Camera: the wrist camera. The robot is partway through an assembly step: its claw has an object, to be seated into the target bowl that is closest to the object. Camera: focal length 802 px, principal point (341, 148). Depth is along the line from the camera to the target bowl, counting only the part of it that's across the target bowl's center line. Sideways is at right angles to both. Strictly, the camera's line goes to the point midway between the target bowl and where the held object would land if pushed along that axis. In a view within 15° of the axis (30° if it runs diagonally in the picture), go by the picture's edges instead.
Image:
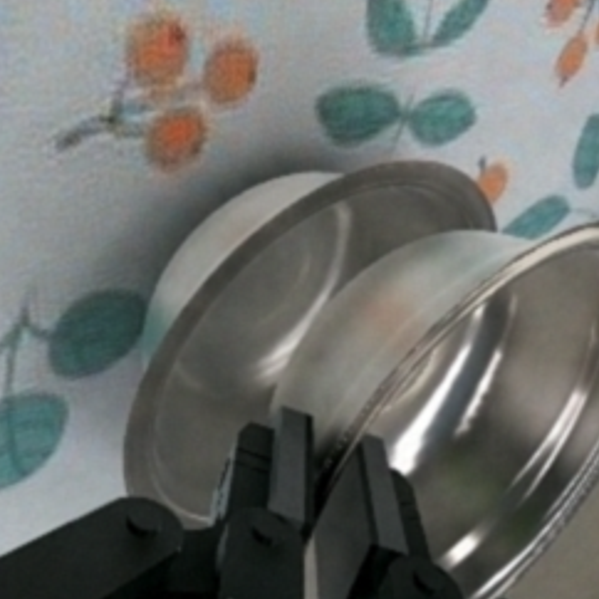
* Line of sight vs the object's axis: 58°
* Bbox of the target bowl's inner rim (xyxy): [152, 183, 481, 525]
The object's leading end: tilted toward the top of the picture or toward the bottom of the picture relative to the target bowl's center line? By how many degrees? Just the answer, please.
Down, 1°
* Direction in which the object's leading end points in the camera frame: [-0.61, -0.41, 0.68]
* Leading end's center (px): (381, 357)
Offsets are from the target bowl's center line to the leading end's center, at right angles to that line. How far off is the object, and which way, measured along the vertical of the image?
10 mm toward the top
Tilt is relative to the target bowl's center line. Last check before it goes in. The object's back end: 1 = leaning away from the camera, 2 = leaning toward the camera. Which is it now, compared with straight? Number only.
2
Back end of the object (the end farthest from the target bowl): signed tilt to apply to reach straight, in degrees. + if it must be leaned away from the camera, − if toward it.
2°
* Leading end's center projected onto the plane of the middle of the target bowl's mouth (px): (350, 327)
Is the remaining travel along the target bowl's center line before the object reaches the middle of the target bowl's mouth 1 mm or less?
No
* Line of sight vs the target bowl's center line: 58°
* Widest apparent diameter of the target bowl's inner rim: 420 px
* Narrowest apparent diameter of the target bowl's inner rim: 224 px
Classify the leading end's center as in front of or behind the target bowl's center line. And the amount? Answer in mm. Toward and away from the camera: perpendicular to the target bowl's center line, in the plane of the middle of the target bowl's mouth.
In front, 8 mm
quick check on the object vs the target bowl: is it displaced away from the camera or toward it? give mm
toward the camera, 8 mm
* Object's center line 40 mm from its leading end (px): (487, 453)
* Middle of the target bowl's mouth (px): (337, 362)
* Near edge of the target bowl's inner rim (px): (239, 270)
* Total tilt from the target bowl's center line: 2°
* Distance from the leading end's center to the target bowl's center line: 12 mm
